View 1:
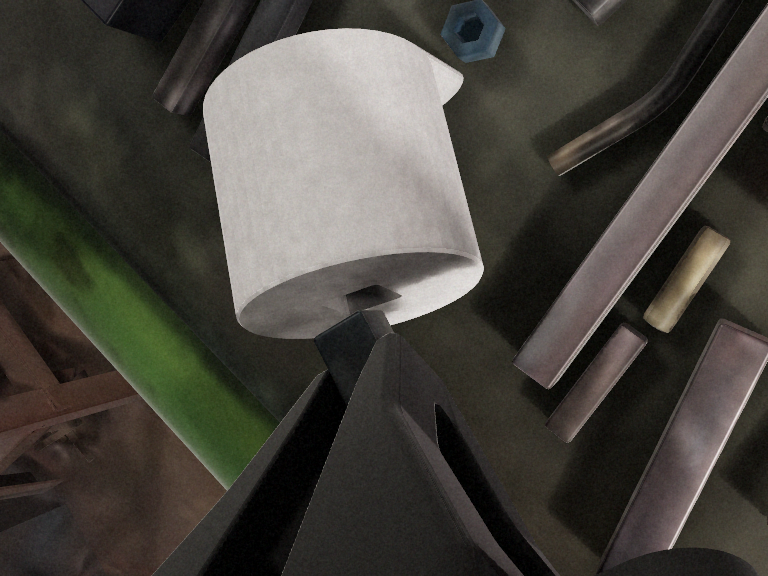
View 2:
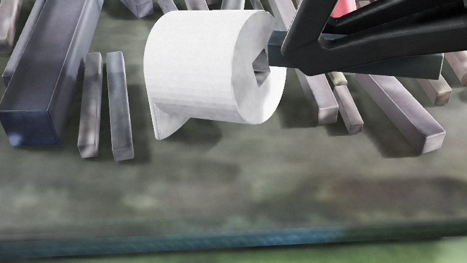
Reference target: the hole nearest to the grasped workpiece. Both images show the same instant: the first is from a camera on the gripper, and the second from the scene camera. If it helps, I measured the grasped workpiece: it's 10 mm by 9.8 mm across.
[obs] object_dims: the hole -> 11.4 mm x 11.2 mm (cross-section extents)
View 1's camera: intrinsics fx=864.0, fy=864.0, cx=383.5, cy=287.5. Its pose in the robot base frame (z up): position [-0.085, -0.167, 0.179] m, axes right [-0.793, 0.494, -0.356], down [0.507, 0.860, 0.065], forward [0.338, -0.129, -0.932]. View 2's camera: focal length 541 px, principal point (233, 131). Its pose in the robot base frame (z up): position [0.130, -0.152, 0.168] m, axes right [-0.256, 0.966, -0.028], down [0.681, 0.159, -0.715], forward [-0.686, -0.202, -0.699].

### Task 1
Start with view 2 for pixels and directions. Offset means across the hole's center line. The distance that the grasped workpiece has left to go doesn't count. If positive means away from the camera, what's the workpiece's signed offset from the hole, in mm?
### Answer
-4.5 mm
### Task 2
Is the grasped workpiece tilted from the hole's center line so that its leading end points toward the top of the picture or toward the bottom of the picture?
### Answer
up
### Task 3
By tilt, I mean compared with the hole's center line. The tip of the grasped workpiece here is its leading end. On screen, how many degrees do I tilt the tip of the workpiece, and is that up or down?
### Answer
2°, down
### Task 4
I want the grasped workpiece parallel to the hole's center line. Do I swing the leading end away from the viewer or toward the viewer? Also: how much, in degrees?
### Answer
16° away
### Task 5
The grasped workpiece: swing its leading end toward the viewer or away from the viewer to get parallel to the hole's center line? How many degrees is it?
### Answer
16° away
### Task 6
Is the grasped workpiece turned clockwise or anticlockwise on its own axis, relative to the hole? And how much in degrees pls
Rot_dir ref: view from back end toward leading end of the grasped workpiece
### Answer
1° clockwise
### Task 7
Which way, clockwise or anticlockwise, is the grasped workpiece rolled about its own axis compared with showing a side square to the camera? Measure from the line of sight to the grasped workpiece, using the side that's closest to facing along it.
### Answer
anticlockwise
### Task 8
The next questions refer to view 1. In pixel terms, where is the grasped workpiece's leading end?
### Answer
(347, 322)
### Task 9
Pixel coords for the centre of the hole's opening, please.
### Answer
(362, 300)
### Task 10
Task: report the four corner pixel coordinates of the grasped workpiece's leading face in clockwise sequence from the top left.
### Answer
(310, 338), (360, 307), (382, 307), (335, 336)
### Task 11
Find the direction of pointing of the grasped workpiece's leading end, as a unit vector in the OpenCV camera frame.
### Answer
[-0.46, -0.87, 0.19]
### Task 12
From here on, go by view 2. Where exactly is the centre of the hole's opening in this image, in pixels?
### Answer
(261, 68)
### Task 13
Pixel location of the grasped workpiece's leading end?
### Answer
(270, 48)
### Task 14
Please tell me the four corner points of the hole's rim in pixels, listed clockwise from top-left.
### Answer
(264, 47), (271, 72), (258, 88), (251, 63)
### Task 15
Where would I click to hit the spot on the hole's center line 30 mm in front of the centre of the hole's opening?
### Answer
(336, 71)
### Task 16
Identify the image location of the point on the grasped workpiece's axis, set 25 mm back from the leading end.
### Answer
(339, 53)
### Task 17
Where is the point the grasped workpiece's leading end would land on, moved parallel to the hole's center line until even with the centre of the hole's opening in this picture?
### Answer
(256, 47)
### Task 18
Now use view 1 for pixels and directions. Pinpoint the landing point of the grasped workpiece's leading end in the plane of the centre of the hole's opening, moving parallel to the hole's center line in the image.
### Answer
(340, 290)
